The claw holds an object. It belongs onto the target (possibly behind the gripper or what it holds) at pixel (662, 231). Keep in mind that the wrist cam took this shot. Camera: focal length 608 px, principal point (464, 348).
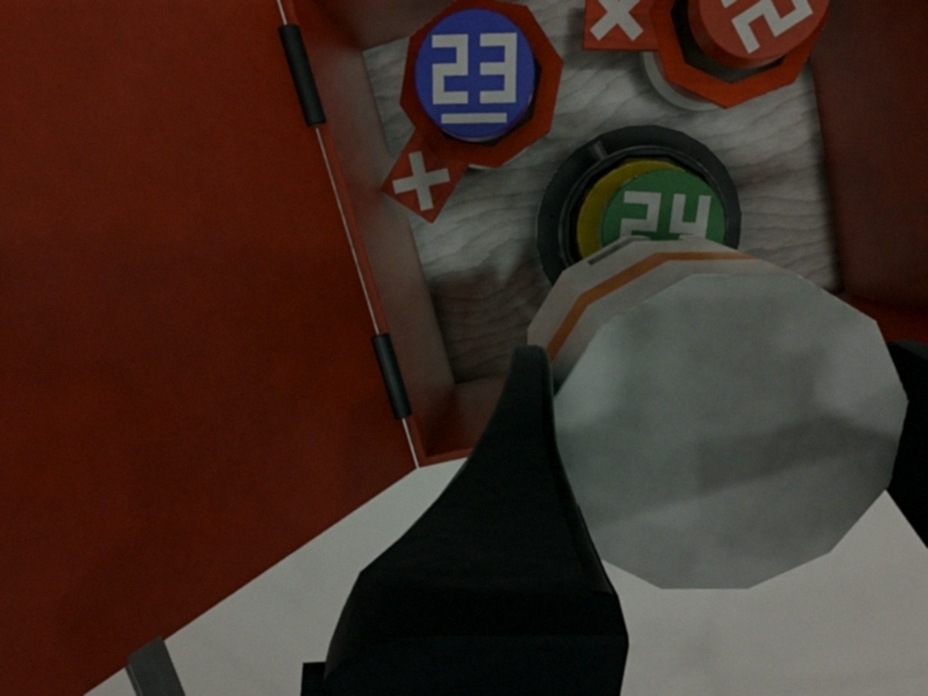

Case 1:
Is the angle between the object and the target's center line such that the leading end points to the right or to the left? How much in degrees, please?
4° left

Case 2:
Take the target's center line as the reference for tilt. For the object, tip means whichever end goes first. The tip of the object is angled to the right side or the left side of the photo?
It is angled to the left side.

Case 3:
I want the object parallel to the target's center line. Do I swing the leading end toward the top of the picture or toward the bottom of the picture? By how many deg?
6° down

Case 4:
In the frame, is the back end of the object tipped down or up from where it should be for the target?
down

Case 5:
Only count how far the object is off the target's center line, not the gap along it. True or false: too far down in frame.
True

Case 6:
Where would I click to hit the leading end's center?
(649, 358)

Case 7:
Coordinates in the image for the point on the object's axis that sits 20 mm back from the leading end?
(674, 387)

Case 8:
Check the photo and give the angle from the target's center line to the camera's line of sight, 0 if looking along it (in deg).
12

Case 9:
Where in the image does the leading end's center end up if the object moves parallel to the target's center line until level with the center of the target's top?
(635, 342)
